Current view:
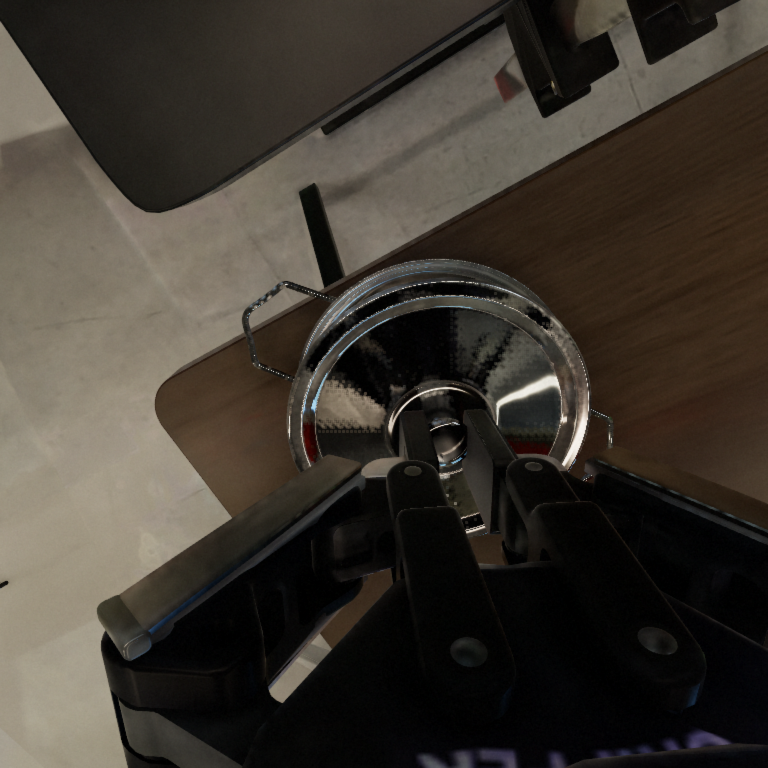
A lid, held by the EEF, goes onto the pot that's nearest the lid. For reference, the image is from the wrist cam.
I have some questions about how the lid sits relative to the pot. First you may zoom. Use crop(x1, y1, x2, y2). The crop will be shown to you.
crop(210, 170, 660, 620)
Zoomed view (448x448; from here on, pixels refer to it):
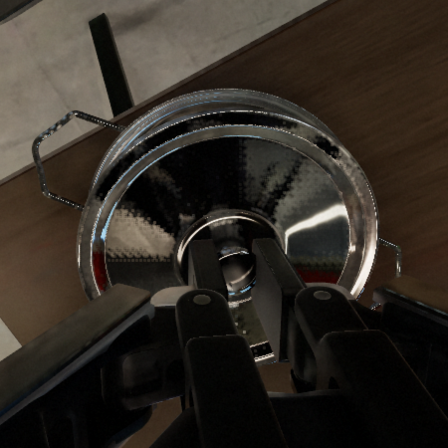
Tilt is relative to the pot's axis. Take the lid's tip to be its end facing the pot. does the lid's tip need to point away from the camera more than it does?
yes
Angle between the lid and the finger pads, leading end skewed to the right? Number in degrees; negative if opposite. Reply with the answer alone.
0
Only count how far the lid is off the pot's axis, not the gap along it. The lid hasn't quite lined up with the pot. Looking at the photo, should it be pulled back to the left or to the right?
It should be pulled back to the left.
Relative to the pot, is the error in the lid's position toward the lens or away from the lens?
Away from the lens
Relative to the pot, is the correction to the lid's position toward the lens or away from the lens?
Toward the lens
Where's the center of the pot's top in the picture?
[223, 229]
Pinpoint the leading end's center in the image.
[228, 253]
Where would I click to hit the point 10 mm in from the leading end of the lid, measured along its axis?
[232, 269]
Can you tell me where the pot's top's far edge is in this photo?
[236, 345]
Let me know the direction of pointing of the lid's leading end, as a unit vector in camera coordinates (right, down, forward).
[-0.05, -0.45, 0.89]
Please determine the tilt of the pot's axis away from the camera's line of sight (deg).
24°
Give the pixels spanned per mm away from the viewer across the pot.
2.6
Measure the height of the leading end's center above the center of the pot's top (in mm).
17 mm
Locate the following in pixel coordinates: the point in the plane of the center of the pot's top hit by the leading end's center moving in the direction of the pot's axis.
[225, 231]
